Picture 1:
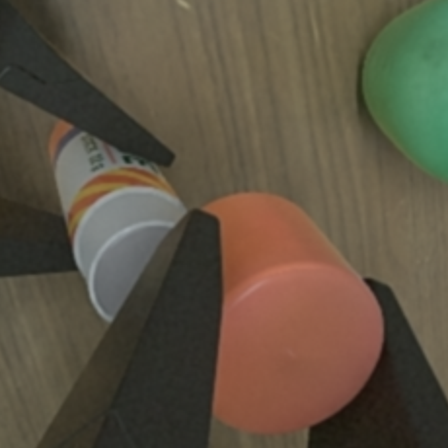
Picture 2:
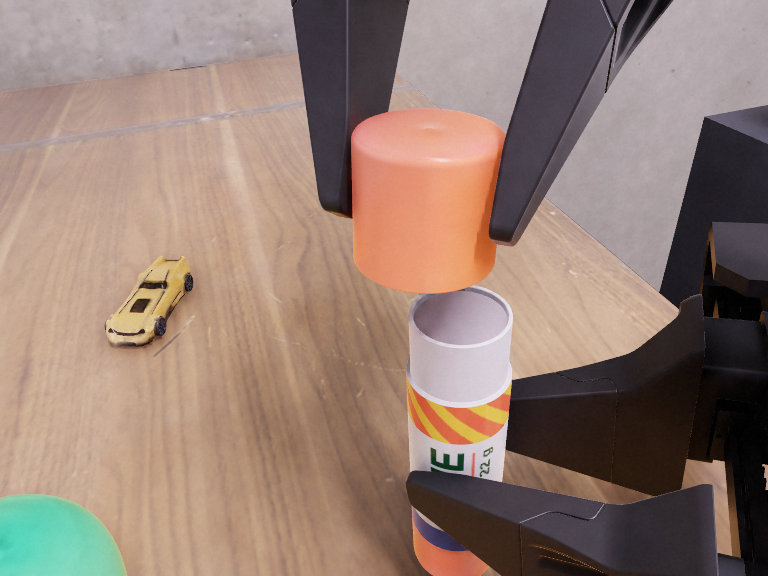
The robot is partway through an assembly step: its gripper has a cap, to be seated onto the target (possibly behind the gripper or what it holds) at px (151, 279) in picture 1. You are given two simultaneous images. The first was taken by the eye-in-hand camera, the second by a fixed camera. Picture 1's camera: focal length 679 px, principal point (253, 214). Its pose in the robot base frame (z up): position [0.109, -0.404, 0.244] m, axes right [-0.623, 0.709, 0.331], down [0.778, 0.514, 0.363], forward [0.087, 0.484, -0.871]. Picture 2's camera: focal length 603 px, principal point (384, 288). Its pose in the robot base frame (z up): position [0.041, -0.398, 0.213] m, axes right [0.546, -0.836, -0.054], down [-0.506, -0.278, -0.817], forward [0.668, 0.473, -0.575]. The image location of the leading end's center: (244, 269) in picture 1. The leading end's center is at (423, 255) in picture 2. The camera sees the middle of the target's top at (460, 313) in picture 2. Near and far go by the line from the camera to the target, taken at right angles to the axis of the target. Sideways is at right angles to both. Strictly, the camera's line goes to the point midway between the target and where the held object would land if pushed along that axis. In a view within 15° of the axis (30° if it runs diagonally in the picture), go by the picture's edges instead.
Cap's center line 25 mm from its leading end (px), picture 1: (294, 357)
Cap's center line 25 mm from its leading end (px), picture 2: (429, 129)

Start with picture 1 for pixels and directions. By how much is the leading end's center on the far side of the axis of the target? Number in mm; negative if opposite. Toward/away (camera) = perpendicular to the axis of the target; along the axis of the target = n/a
-7.0

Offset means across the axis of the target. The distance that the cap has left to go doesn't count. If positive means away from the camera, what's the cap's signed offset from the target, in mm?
-7.0 mm

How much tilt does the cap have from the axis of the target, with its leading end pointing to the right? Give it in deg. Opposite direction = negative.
+4

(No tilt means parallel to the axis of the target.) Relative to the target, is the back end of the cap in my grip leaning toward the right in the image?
No
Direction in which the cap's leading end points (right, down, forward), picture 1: [-0.28, -0.39, 0.88]
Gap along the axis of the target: 25.5 mm

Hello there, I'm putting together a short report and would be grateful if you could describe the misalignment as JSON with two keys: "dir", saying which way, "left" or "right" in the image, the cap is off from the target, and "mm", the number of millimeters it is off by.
{"dir": "right", "mm": 15.1}
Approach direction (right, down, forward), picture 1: [-0.33, -0.36, 0.87]
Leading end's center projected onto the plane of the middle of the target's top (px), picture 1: (202, 213)
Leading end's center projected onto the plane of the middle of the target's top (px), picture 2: (425, 353)
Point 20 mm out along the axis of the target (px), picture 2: (461, 240)

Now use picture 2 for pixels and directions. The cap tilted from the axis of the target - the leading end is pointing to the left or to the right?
Left

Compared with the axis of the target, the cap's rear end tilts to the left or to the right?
Right

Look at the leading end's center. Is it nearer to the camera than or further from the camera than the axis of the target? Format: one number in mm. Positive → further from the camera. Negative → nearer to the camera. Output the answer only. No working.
-14.7

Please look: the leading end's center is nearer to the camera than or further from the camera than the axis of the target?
Nearer
